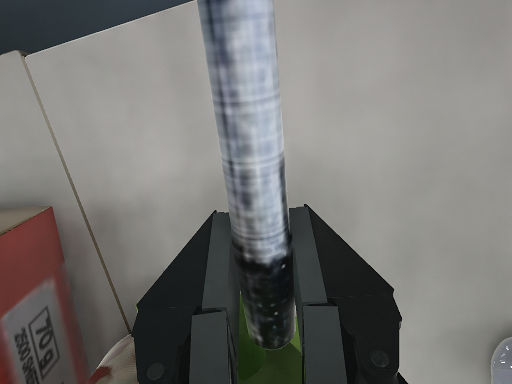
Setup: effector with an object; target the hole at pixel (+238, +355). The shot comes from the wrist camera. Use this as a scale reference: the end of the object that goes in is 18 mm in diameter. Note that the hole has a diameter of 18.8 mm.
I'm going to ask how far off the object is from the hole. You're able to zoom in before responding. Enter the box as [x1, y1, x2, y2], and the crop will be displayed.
[120, 94, 410, 384]
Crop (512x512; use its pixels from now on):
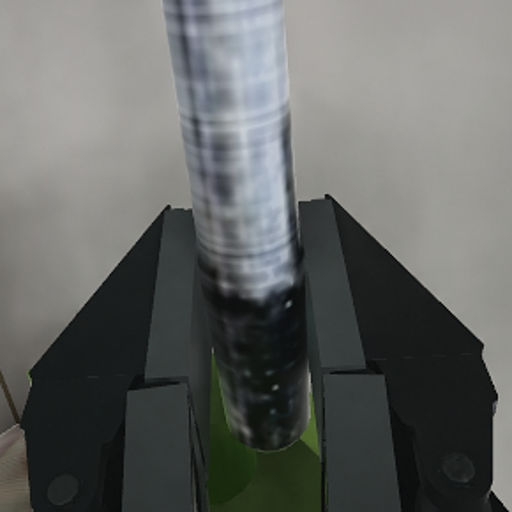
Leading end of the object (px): (269,425)
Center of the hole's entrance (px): (209,462)
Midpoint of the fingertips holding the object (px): (252,262)
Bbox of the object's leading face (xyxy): [232, 397, 306, 456]
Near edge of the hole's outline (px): (213,505)
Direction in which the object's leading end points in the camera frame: [0.10, 0.89, 0.44]
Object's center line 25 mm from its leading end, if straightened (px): (257,331)
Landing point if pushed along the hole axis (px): (270,434)
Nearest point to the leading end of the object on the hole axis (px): (207,453)

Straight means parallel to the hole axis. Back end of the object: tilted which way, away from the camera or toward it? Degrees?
Away from the camera, 2°

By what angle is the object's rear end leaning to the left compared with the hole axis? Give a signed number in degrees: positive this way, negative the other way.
-1

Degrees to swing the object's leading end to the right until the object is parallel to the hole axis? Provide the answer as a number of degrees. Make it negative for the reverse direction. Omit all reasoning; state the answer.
1

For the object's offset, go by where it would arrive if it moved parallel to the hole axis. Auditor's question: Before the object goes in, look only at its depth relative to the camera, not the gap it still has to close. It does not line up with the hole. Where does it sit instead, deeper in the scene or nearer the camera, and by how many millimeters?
Deeper in the scene, 4 mm

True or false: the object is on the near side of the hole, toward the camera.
False
